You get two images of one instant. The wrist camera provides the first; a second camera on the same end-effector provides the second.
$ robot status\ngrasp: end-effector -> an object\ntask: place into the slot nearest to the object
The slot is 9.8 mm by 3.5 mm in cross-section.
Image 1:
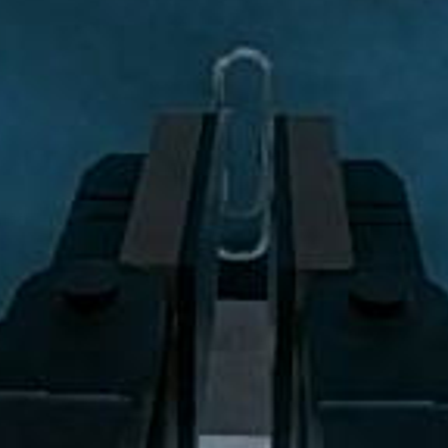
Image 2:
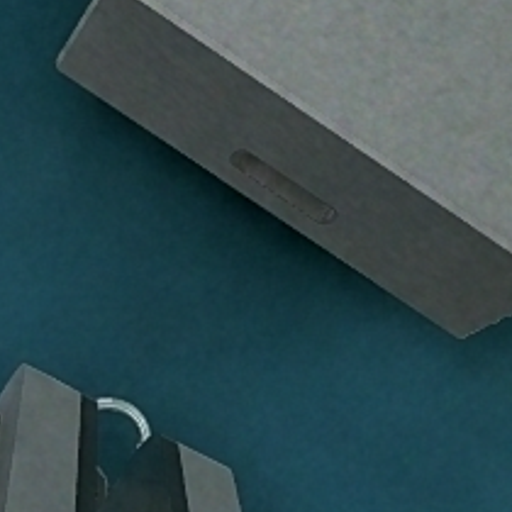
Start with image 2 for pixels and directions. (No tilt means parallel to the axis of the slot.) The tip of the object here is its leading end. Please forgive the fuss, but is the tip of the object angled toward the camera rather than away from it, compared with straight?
Yes

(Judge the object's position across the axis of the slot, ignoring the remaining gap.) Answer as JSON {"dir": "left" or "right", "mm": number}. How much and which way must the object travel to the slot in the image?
{"dir": "right", "mm": 1.9}

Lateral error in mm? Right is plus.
-1.9 mm

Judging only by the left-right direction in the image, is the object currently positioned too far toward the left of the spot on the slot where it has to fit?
Yes
